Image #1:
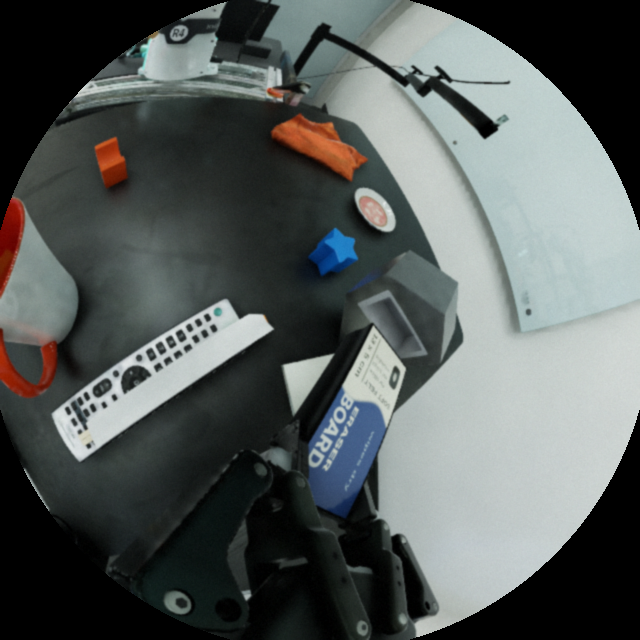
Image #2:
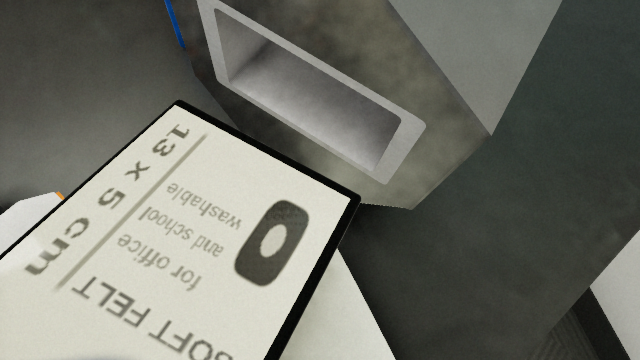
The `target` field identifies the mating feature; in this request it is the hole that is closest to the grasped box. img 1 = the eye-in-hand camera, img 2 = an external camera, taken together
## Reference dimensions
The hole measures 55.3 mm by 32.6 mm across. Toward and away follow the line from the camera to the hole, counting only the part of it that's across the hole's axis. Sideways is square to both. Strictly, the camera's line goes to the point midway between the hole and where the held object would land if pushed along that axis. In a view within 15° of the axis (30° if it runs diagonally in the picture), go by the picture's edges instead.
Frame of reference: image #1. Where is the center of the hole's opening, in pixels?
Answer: (392, 328)
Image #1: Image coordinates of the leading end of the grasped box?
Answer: (377, 351)
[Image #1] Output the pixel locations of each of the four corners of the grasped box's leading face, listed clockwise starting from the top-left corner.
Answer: (346, 333), (373, 321), (408, 368), (380, 375)
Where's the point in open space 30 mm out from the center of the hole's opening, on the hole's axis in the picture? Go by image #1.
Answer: (375, 351)
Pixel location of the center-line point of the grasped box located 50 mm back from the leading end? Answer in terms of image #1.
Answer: (355, 399)
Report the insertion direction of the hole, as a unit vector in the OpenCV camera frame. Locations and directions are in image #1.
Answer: [0.63, -0.58, 0.52]
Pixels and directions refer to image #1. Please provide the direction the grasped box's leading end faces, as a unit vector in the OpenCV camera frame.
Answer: [0.45, -0.57, 0.69]
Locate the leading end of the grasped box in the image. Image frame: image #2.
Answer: (264, 176)
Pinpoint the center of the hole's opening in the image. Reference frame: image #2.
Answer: (301, 98)
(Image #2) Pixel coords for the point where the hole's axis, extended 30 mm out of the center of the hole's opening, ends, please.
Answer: (235, 179)
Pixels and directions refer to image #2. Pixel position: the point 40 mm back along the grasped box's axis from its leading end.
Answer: (165, 307)
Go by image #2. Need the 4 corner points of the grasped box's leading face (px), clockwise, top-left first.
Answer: (179, 94), (365, 195), (335, 245), (187, 162)
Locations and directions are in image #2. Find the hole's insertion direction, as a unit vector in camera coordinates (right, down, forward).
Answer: [0.54, -0.76, 0.36]
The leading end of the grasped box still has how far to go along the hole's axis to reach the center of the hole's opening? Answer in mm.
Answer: 23.6 mm
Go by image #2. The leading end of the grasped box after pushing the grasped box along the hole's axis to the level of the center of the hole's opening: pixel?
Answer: (312, 115)
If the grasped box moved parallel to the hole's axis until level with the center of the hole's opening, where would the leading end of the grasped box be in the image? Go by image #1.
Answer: (390, 333)
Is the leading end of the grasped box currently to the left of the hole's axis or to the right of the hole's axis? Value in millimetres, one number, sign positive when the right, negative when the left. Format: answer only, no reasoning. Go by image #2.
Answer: 5.3
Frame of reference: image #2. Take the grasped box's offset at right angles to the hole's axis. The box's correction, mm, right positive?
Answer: -5.3 mm
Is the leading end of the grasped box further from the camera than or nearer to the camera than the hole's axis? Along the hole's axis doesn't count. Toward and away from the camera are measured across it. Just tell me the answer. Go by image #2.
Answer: further
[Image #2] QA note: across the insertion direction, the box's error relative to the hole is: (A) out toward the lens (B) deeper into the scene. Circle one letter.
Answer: B
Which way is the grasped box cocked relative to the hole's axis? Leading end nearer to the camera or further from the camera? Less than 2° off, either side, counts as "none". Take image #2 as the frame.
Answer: further
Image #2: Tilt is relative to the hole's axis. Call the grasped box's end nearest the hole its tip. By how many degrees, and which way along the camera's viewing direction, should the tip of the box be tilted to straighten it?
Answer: 14° toward the camera
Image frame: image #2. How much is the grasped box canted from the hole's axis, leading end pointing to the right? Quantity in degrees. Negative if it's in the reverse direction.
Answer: 0
